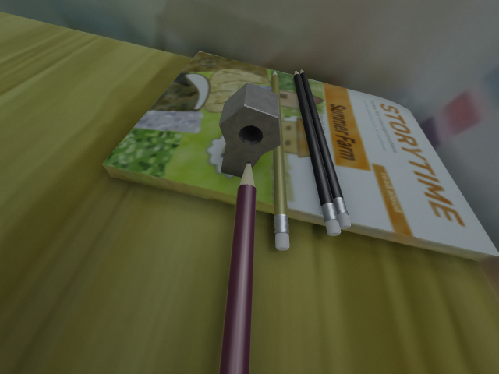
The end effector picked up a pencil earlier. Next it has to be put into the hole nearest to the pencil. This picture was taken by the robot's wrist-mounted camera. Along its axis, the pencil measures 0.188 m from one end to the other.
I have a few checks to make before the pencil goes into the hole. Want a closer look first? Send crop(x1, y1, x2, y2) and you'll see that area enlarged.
crop(190, 100, 310, 220)
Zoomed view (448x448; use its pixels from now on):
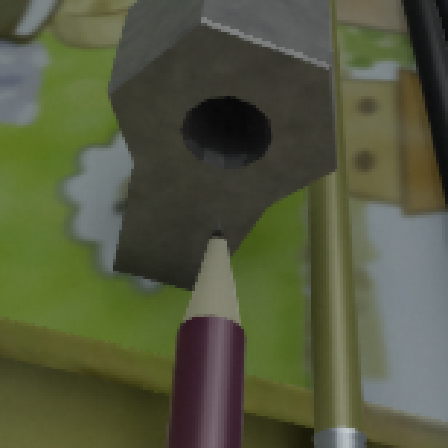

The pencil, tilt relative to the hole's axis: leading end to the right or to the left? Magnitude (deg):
Left, 1°

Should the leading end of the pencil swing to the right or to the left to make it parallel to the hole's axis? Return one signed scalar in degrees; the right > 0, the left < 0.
+1

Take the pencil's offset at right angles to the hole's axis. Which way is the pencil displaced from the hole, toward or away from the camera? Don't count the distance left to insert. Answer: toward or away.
away

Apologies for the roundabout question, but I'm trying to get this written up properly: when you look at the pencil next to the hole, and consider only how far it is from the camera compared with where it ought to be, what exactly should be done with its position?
Move it closer to the camera

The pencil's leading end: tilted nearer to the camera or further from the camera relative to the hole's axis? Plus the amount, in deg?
Nearer, 1°
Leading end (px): (219, 217)
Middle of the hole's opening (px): (226, 134)
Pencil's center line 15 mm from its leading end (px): (212, 319)
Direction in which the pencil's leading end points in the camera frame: [0.05, -0.83, 0.56]
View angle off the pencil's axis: 47°
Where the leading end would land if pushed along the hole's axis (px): (225, 157)
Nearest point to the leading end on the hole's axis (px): (220, 195)
